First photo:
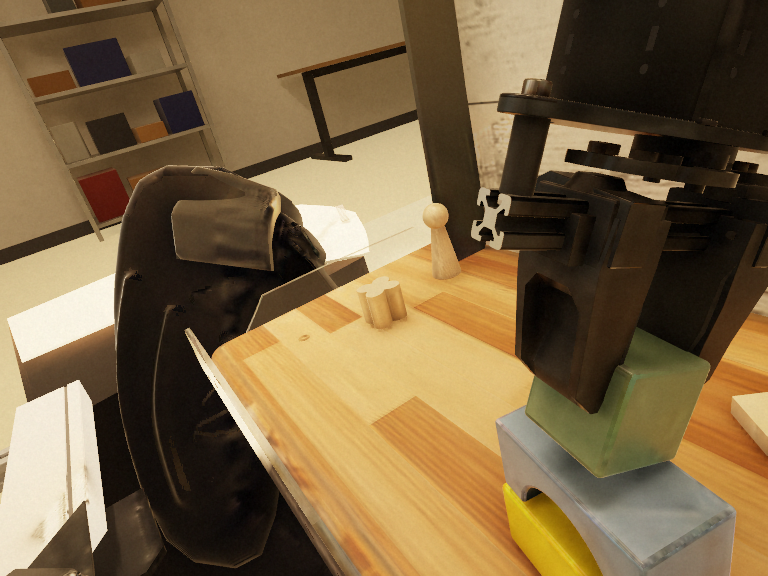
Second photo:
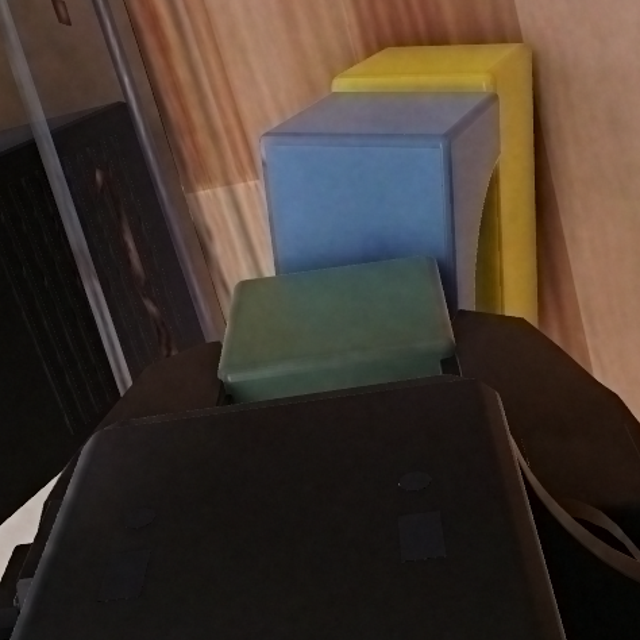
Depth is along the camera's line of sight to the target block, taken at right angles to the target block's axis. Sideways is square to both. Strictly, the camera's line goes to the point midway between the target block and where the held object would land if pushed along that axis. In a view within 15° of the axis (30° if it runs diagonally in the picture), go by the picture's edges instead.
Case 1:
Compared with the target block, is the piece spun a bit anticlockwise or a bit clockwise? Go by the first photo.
anticlockwise
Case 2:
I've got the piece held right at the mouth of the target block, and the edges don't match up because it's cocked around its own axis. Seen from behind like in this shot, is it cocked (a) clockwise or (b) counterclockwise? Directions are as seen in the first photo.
b
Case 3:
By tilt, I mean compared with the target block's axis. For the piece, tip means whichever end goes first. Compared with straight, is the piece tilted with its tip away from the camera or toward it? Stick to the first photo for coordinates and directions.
It's tilted with its tip toward the camera.
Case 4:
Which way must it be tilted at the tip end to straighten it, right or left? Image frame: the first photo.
right
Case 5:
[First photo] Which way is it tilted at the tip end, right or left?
left
